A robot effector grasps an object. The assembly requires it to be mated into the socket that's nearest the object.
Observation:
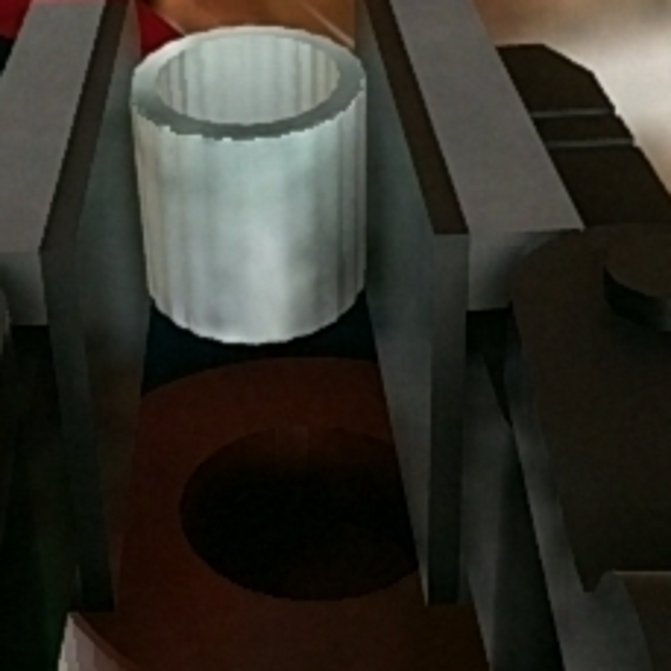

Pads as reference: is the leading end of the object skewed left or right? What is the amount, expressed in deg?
0°

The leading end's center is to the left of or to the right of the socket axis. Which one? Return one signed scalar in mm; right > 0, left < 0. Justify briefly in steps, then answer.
Leading end at (255, 279), socket at (310, 505)
Gap along the axis ≈ 19.1 mm
Pushed straight in, it lands at (261, 490)
Its miss has a component of 48.4 px left
Scale that way ≈ 13.01 px/mm
Offset = 48.4 / 13.01 = 3.7 mm
Final answer: -3.7

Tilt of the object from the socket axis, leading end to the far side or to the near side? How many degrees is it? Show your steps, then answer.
If it were straight, the object would be seen about 59° from end-on
It's seen about 53° from end-on
Its back end leans 59 - 53 = 6° to the near side, so its leading end points to the far side
Final answer: Far side, 6°

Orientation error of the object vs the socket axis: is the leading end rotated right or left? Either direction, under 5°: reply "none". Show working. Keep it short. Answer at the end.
Leading end at (255, 279)
10 mm back along its center line: (250, 161)
If it were straight, that would be at (251, 154)
The difference has a component of 1.3 px left
At about 14.68 px/mm, that's 1.3 / 14.68 = 0.1 mm
Its back end leans asin(0.1 / 10) = 1° that way, so its leading end points right
Final answer: none
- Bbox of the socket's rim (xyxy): [179, 425, 444, 601]
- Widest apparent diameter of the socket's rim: 265 px
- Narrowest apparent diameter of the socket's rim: 176 px
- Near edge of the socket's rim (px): (314, 601)
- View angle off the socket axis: 50°
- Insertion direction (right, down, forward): [0.06, 0.89, 0.45]
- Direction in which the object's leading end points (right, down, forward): [0.07, 0.84, 0.53]
